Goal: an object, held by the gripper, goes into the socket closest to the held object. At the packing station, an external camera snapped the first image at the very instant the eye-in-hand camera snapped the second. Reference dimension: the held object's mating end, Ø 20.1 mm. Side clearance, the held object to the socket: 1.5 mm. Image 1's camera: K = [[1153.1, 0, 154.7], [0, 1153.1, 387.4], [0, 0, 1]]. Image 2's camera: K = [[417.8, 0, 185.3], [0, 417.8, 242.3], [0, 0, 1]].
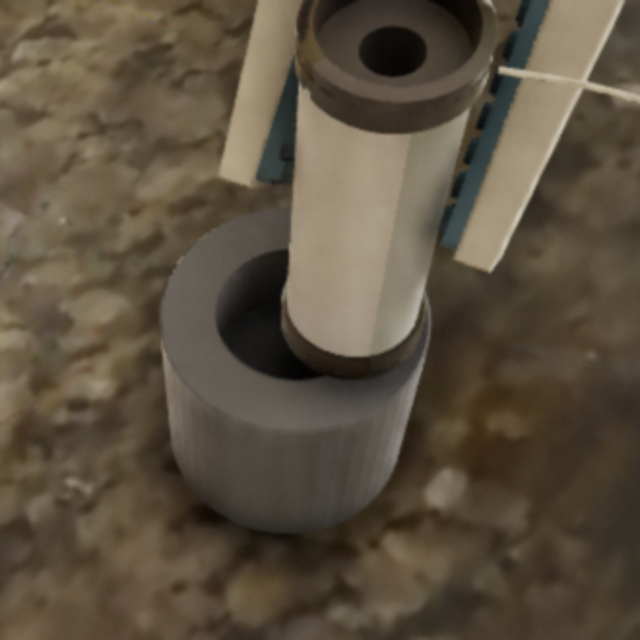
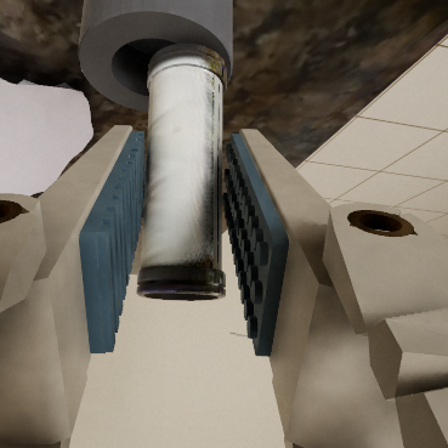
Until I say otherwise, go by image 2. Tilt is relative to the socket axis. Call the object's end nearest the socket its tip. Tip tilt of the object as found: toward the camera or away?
As found, the tip is tilted 2° toward the camera.

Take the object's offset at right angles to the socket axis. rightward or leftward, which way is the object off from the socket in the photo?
rightward

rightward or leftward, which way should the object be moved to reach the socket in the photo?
leftward

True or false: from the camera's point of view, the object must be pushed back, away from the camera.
True
